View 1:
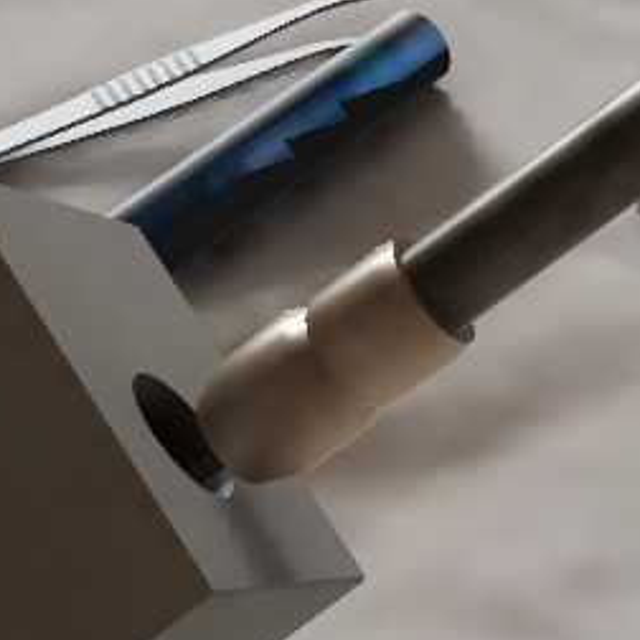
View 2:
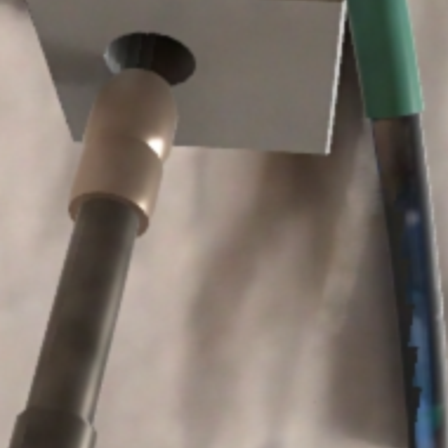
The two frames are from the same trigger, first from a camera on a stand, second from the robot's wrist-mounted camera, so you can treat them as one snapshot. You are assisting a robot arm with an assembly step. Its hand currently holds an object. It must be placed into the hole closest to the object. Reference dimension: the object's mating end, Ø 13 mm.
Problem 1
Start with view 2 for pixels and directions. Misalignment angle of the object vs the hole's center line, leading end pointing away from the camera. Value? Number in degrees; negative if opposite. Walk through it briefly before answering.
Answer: If it were straight, the object would be seen about 54° from end-on
It's seen about 47° from end-on
Its tail end leans 54 - 47 = 7° nearer to the camera, so its leading end points further from the camera
Answer: 7
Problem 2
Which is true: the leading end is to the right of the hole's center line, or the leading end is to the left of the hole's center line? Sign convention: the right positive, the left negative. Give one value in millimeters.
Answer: -0.7
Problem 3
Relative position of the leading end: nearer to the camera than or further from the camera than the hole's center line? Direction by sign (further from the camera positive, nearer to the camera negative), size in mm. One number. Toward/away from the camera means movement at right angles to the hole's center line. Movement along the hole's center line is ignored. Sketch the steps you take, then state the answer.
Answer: View 2: leading end at x=141, y=86, hole at x=150, y=61
View 1: leading end at x=224, y=445, hole at x=183, y=434
Let g be the gap along the axis, d the offset away from view 2's camera, and s the offset to the right in view 2
s ≈ -0.7 mm
In view 2 it looks 4.1 mm out along the axis: 0.8 g + 0.61 d = 4.1
In view 1 it looks 3.1 mm across the axis (down is positive): 0.46 d - 0.89 s = 3.1
Solving: g = 1.0 mm, d = 5.4 mm
Answer: 5.4
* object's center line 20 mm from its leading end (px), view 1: x=386, y=325
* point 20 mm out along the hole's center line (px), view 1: x=354, y=304
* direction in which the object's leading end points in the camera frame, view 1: [-0.78, 0.57, 0.27]
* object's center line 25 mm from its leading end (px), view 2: x=109, y=213
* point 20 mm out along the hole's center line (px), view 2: x=133, y=172
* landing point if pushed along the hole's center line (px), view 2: x=142, y=80
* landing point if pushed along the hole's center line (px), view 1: x=216, y=452
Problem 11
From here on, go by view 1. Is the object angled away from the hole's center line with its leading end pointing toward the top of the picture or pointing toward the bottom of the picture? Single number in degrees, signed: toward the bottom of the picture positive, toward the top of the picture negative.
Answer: 0
